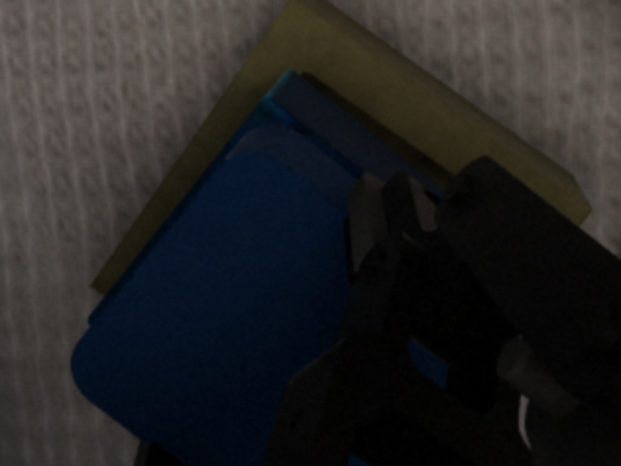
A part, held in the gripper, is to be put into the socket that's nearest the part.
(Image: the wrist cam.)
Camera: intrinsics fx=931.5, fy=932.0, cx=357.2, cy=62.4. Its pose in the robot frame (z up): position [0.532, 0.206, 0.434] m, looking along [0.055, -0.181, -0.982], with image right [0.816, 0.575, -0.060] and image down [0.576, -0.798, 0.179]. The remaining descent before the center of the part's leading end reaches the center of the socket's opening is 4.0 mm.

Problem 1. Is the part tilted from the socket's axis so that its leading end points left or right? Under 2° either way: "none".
none
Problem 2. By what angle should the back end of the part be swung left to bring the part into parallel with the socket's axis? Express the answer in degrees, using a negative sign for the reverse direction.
-1
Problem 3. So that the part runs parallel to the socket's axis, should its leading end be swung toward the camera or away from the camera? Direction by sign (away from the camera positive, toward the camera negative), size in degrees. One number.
-1
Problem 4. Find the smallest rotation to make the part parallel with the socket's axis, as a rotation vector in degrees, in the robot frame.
[1, 1, 0]
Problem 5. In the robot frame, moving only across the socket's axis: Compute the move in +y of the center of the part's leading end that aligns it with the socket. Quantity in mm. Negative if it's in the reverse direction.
2.3
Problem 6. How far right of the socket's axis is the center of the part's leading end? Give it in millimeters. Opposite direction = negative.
-5.9
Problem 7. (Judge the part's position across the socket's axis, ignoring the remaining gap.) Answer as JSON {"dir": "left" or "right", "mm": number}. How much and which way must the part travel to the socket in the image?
{"dir": "right", "mm": 5.9}
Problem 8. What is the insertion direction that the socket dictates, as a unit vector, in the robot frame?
[0.00, 0.00, -1.00]
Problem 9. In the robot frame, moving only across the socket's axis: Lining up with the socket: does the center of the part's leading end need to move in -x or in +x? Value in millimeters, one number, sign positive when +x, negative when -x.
5.5
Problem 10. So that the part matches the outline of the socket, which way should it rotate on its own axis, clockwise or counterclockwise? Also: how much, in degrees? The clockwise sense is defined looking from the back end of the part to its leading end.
Counterclockwise, 3°
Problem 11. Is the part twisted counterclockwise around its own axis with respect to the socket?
No
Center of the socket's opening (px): (336, 247)
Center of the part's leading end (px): (312, 247)
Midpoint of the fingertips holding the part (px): (293, 334)
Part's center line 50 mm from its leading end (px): (281, 337)
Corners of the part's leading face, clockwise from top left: (290, 67), (496, 232), (333, 418), (133, 262)
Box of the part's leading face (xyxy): [133, 67, 496, 418]
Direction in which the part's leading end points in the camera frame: [0.07, -0.15, 0.99]
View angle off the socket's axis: 22°
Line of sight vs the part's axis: 21°
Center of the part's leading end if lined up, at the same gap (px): (335, 253)
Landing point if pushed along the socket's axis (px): (313, 241)
